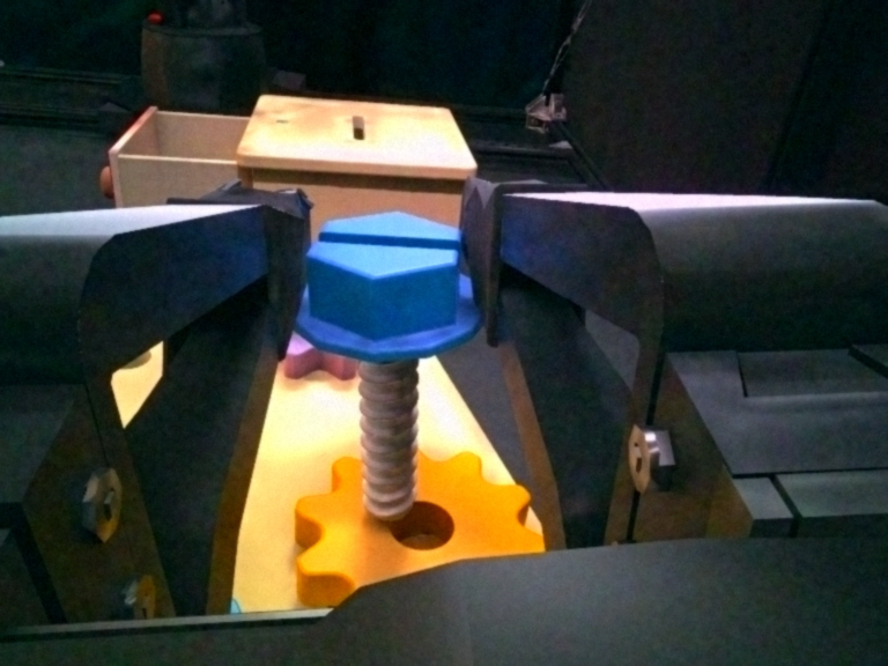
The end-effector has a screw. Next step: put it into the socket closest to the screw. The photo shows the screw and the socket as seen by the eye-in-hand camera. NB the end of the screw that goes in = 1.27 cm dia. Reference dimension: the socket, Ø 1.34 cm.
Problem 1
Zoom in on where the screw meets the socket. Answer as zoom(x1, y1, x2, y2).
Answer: zoom(270, 280, 580, 590)
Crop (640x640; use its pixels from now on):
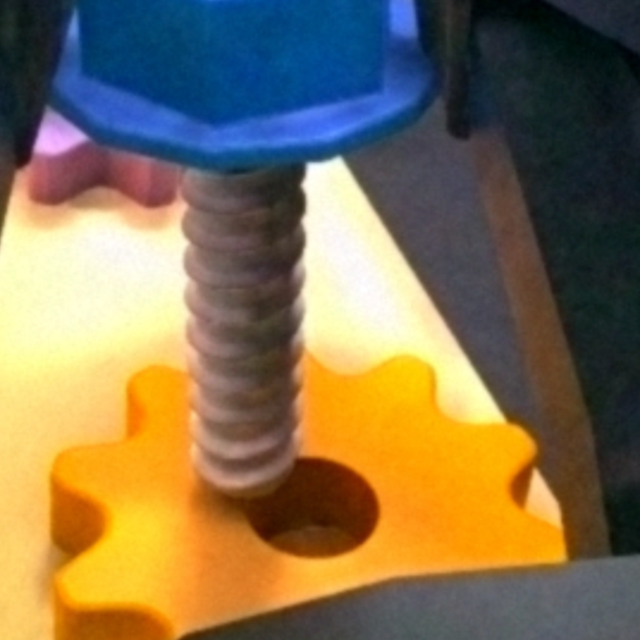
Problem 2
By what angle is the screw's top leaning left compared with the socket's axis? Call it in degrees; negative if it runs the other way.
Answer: 4.1
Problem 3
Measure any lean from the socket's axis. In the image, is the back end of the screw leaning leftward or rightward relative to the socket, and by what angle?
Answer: Leftward, 4.1°
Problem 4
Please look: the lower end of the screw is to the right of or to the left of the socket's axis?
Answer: Left
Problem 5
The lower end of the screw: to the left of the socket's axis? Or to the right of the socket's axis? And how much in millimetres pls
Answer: Left, 7.1 mm
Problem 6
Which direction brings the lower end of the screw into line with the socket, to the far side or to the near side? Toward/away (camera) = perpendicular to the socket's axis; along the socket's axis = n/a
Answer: Near side
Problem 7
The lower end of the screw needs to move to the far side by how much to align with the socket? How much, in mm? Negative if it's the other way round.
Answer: -2.3
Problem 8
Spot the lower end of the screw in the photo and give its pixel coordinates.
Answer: x=246, y=459
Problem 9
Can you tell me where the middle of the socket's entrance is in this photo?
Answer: x=312, y=505
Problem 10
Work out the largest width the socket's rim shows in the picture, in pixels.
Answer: 133 px
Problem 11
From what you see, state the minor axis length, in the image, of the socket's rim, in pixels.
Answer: 98 px
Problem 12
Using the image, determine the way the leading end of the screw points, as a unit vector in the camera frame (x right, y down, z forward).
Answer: [-0.03, 0.86, 0.51]
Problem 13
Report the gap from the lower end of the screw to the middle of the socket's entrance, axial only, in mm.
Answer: 3.2 mm
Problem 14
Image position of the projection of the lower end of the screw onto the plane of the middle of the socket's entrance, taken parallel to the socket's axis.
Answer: x=244, y=482
